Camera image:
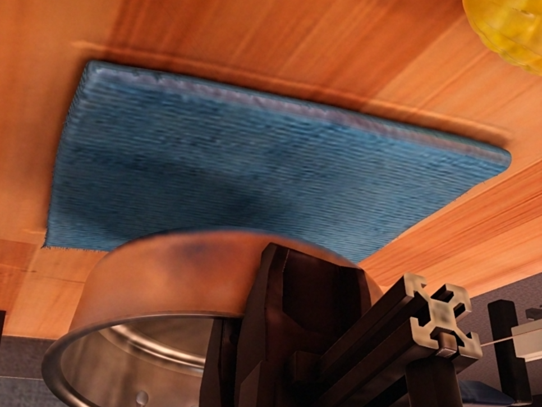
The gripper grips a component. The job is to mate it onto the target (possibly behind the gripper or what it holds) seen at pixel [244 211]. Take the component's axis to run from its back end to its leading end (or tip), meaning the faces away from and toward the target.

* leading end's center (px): [237, 305]
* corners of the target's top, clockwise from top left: [62, 64], [519, 162], [333, 282], [42, 247]
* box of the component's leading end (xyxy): [93, 221, 382, 364]
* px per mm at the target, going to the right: 3.3
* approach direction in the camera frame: [0.00, -0.91, 0.42]
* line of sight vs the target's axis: 65 degrees
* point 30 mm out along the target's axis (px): [243, 306]
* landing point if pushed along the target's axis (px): [238, 224]
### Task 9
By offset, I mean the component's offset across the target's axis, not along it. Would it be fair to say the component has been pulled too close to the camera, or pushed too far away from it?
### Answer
pushed
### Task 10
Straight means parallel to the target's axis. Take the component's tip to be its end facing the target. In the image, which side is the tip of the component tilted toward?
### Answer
Right
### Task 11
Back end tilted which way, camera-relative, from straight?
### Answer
Toward the camera.
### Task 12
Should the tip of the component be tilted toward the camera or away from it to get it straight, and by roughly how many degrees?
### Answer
Toward the camera, 12°
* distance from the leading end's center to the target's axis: 10.5 mm
